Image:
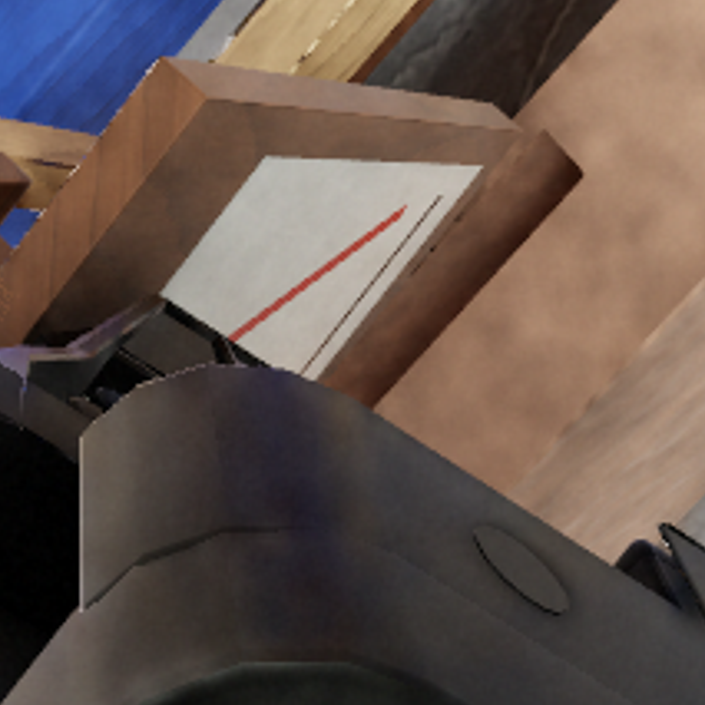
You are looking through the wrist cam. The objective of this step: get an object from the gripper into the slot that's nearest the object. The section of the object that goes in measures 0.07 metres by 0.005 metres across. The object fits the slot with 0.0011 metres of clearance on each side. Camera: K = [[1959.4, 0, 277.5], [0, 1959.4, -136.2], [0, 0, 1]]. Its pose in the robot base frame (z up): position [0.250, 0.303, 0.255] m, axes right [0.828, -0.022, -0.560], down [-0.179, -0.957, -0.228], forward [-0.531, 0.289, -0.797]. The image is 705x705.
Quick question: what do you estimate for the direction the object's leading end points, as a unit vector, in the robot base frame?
[-0.19, 0.11, -0.98]
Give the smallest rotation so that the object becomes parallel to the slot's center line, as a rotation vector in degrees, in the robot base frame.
[-6, -11, 0]
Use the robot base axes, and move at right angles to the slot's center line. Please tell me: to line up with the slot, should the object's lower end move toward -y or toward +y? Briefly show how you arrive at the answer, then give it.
Move toward the bottom of the picture ≈ 2.1 mm, along [-0.07, -1.00, 0.00]
Move further from the camera ≈ -1.9 mm, along [-1.00, 0.07, 0.00]
y: 2.1 × -1.0 + -1.9 × 0.07 = -2.2 mm
So: -y
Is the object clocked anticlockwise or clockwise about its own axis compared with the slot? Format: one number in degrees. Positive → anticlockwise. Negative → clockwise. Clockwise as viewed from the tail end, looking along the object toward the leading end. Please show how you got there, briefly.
Across its leading end, its midline runs from (300, 344) to (332, 375)
Matched to the slot, that would run from (301, 343) to (330, 376)
So it's rolled about 5° anticlockwise
So: 5
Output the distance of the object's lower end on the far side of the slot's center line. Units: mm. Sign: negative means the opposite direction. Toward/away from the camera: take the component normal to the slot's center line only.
1.9
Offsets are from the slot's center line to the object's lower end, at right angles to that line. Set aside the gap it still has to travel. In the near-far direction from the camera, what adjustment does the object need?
Move it nearer the camera.
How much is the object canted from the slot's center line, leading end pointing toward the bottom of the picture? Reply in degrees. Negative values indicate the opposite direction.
-5
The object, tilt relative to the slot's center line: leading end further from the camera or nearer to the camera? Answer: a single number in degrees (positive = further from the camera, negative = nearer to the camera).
12
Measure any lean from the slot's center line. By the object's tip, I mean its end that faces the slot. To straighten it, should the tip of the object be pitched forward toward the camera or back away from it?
The tip should be pitched forward toward the camera.
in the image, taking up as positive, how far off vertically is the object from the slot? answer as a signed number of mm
+2.1 mm
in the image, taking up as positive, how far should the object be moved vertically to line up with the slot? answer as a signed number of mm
-2.1 mm
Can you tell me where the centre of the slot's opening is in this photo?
(356, 381)
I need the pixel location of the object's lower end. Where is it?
(316, 360)
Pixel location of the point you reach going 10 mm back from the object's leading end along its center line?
(281, 367)
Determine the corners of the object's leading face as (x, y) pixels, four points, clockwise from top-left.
(488, 104), (522, 133), (148, 608), (118, 576)
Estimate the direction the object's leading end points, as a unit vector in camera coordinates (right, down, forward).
[0.38, 0.15, 0.91]
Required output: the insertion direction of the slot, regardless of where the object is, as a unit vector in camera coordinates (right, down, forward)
[0.56, 0.23, 0.80]
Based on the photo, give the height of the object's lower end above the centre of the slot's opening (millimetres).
5.7 mm
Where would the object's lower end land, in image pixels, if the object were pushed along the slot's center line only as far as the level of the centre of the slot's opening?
(343, 361)
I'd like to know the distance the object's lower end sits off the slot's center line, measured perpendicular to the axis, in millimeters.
2.9 mm
